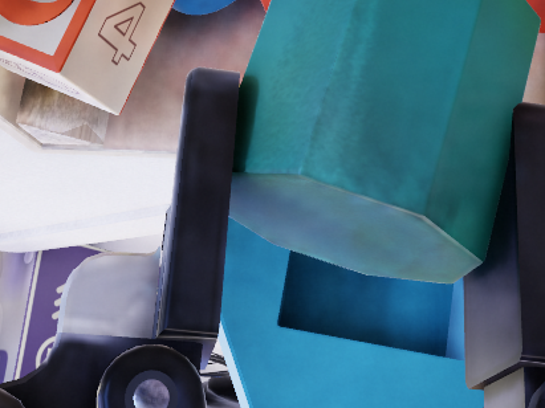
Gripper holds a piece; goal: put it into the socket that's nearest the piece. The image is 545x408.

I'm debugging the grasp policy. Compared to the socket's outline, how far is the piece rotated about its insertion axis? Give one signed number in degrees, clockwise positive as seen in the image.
7°
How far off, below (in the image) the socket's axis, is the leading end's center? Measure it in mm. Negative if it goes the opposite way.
-2.0
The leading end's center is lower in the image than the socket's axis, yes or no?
no
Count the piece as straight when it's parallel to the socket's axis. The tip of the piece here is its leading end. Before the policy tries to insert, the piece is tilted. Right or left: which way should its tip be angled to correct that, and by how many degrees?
Right, 2 degrees
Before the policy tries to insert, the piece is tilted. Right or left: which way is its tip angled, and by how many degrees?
Left, 2 degrees
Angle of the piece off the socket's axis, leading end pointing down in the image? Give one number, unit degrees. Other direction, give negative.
0
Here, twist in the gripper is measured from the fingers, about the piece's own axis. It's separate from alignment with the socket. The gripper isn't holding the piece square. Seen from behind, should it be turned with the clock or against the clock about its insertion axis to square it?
It should be turned against the clock.
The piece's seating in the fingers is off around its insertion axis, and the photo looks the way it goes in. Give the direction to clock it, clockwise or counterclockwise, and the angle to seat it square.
counterclockwise, 14°
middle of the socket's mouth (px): (384, 250)
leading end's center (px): (352, 151)
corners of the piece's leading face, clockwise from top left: (330, 34), (434, 68), (375, 279), (262, 241)
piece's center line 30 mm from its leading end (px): (387, 84)
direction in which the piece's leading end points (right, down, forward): [-0.12, 0.35, 0.93]
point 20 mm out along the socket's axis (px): (399, 231)
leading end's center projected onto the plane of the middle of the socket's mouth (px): (313, 241)
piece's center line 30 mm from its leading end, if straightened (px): (380, 85)
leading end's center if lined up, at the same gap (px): (450, 164)
